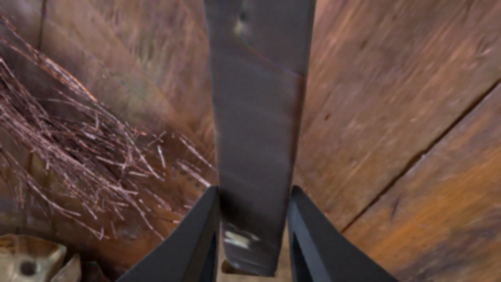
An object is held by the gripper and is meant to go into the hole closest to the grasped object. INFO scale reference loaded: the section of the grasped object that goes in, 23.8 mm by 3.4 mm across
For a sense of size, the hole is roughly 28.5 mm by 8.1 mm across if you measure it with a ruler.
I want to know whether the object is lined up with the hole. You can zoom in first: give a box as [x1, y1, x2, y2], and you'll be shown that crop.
[130, 62, 350, 282]
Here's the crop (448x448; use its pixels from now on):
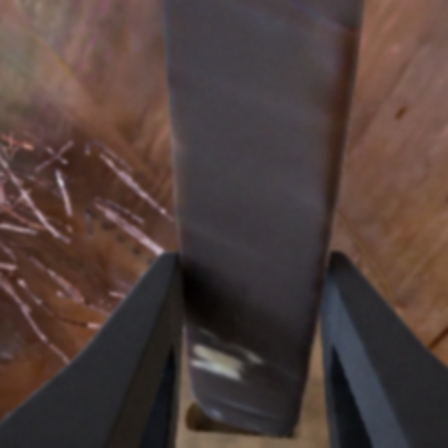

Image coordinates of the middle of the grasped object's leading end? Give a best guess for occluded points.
(242, 423)

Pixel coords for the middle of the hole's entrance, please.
(243, 419)

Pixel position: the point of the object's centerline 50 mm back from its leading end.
(246, 275)

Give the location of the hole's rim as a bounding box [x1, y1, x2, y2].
[185, 401, 302, 439]

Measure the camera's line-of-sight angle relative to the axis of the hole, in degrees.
33 degrees

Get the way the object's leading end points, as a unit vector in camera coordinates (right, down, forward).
[-0.01, 0.74, 0.67]

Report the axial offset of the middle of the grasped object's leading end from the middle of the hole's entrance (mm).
18.7 mm

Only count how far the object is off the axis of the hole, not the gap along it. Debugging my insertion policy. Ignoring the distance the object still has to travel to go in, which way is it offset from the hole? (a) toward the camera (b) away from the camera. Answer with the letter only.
a

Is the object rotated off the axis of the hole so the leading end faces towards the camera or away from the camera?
Away

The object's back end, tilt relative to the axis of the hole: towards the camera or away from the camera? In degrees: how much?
Towards, 6 degrees

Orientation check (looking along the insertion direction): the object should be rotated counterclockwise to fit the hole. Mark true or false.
True

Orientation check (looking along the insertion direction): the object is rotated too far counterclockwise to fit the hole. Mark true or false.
False

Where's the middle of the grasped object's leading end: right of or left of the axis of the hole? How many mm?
Left, 0.2 mm

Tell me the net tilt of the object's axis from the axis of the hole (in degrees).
6 degrees
